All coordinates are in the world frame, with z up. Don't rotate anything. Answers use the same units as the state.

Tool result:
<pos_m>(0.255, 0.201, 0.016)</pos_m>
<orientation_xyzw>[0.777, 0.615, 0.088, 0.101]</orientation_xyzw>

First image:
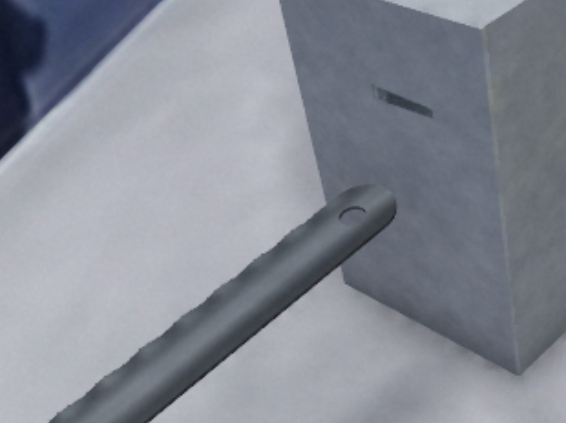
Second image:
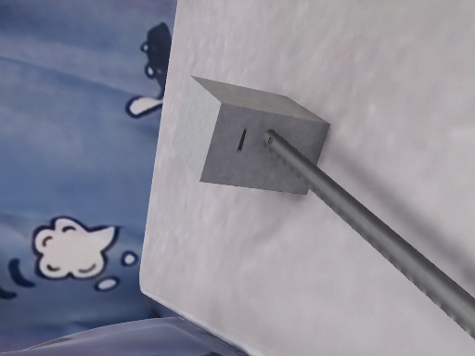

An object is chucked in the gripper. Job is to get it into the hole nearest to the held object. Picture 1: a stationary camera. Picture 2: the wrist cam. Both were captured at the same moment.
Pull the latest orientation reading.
[0.777, 0.615, 0.088, 0.101]
